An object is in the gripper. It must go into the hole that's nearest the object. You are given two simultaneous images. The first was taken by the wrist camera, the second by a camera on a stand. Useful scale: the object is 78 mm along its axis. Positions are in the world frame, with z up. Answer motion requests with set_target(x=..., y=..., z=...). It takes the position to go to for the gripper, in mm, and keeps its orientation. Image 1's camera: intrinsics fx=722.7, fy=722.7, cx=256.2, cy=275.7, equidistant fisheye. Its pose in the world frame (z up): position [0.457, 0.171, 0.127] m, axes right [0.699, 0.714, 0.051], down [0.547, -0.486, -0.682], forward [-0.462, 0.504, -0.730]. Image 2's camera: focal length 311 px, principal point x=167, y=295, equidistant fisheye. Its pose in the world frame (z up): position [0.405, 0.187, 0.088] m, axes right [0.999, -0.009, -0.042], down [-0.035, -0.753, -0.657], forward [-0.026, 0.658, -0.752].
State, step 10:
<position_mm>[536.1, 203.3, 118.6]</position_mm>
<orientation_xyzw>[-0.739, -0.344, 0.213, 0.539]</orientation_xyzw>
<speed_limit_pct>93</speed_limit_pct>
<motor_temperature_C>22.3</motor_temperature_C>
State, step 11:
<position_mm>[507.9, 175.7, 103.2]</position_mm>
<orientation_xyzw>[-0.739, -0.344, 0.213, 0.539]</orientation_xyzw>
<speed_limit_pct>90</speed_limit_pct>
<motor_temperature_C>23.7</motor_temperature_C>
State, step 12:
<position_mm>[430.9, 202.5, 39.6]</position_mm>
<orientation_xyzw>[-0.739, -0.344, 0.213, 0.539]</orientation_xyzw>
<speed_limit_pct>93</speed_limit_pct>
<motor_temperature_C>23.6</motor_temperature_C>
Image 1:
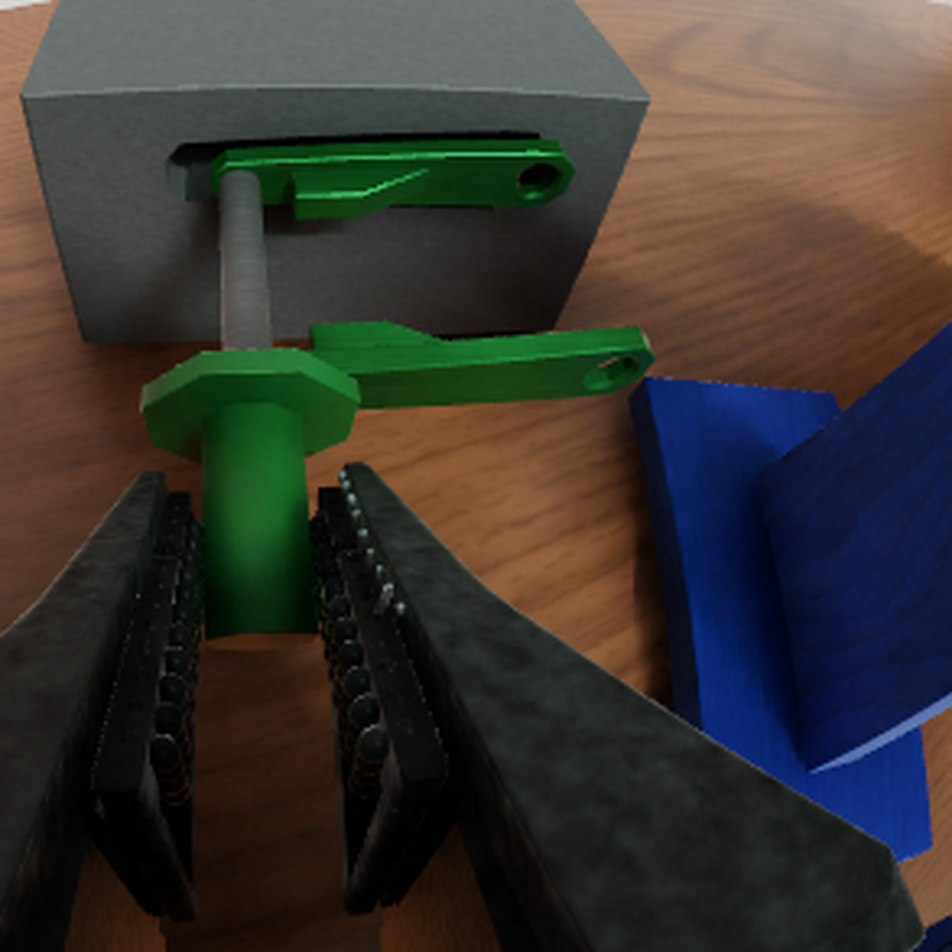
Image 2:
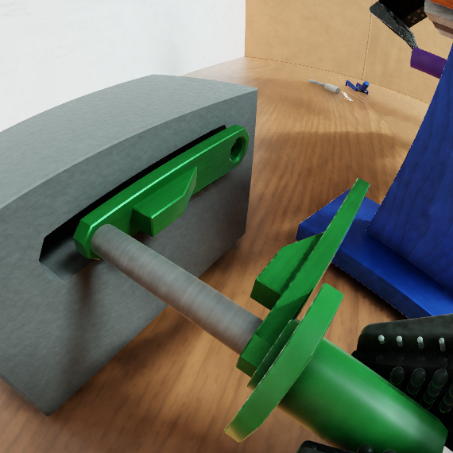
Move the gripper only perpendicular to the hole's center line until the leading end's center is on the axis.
set_target(x=427.1, y=198.4, z=37.2)
